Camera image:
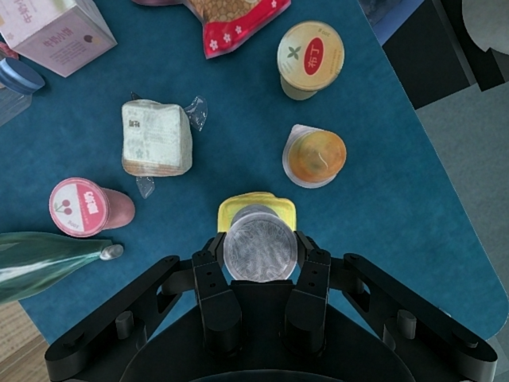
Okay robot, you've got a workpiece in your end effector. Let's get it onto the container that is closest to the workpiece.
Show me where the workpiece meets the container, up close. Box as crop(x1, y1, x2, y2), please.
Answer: crop(210, 200, 320, 310)
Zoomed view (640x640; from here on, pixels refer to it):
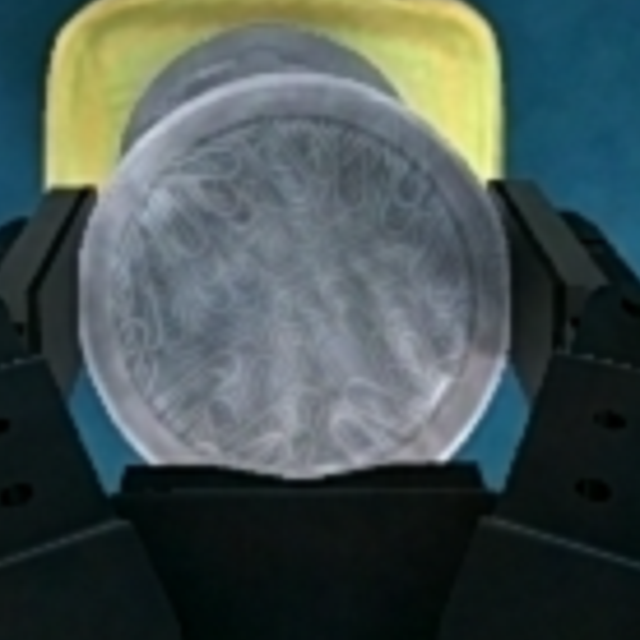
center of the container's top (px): (270, 192)
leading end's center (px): (293, 276)
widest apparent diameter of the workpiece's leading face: 417 px
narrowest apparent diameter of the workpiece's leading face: 408 px
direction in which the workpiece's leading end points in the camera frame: [0.02, 0.07, 1.00]
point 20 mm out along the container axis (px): (268, 231)
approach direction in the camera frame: [0.02, -0.08, 1.00]
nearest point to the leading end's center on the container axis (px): (266, 279)
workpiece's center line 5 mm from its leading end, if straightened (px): (293, 291)
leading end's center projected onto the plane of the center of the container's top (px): (290, 190)

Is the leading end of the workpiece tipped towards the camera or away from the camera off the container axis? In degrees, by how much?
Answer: away, 8 deg

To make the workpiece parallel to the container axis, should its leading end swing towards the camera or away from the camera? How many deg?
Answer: towards, 8 deg

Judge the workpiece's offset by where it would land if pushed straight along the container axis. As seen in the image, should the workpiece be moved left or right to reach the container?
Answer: Left

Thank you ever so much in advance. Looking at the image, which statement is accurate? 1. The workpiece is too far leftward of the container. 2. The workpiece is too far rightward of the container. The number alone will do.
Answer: 2
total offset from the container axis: 4.0 mm
